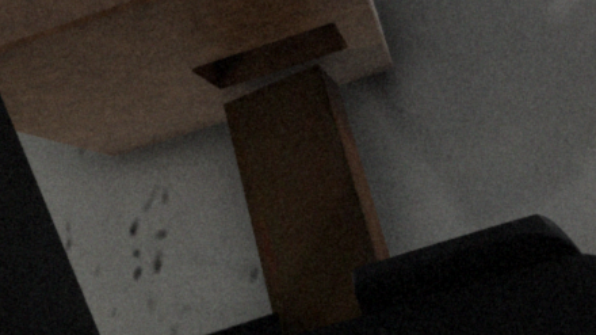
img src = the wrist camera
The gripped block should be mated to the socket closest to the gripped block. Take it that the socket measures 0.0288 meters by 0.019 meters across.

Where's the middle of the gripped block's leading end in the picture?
(281,93)

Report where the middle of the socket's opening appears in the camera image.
(273,58)

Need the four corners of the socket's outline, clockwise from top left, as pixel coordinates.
(189,69), (334,21), (348,47), (219,89)

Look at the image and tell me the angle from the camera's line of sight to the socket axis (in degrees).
73

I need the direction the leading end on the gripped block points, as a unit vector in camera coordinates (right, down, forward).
[-0.26, -0.88, 0.39]

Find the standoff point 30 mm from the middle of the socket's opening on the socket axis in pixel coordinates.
(313,204)

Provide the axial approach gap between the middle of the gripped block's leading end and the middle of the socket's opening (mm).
3.8

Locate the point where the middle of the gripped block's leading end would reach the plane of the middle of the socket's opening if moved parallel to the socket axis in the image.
(276,77)

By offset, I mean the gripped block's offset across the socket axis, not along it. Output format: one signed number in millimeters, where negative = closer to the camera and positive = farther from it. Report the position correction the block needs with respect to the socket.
-14.1

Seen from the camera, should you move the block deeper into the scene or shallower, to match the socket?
Shallower

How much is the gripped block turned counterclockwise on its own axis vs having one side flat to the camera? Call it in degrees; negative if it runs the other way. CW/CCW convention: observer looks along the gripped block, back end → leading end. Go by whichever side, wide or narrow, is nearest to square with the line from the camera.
+16

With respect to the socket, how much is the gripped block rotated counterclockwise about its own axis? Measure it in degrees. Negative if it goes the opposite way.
+7

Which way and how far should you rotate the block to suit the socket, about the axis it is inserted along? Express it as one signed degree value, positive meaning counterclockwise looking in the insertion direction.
-7°

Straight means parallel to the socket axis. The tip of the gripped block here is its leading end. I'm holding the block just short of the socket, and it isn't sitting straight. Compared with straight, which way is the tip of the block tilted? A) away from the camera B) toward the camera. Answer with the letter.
A
